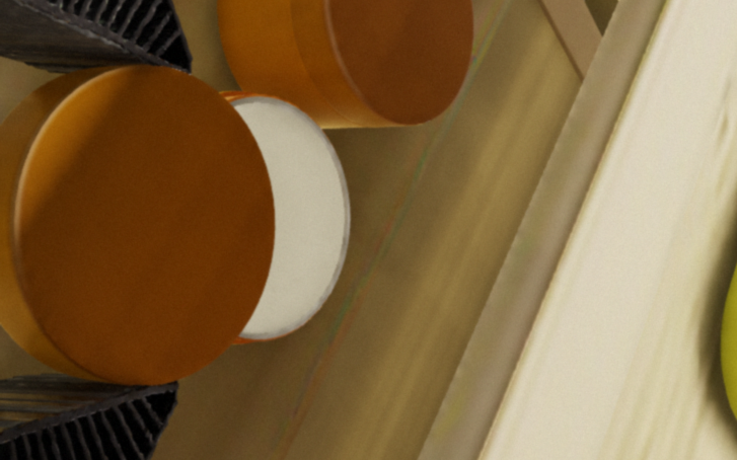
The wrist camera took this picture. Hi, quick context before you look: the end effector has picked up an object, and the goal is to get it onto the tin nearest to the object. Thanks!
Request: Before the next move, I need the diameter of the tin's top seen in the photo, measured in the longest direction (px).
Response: 248 px

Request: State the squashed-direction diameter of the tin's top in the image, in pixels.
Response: 184 px

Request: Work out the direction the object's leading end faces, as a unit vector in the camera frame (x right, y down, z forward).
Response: [-0.85, -0.03, 0.53]

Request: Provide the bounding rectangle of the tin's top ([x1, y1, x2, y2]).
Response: [167, 93, 351, 341]

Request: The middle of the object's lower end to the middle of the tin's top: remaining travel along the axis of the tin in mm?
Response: 7.5 mm

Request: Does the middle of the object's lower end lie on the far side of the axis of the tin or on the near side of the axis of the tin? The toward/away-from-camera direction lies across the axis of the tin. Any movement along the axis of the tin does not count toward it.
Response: Near side

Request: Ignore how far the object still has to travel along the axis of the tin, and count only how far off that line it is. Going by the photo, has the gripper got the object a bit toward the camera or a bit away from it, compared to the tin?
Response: A bit toward the camera, 41.1 mm.

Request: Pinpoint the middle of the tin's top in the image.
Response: (268, 218)

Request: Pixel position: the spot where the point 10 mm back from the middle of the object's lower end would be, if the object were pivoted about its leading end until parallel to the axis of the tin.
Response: (156, 225)

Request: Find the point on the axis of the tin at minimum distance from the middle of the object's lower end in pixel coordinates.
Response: (294, 218)

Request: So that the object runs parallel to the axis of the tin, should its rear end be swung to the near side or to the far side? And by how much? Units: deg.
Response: Near side, 1 degree

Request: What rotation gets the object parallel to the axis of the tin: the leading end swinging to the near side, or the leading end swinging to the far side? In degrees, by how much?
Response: Far side, 1 degree

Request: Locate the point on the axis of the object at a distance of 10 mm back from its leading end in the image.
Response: (157, 225)

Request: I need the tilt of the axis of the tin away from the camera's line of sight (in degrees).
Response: 44 degrees

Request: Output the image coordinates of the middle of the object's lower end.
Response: (117, 224)

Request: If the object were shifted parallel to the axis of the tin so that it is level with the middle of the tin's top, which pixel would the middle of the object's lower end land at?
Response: (89, 224)

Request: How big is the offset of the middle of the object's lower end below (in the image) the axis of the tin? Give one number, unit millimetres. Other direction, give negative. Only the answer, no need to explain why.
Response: 1.7
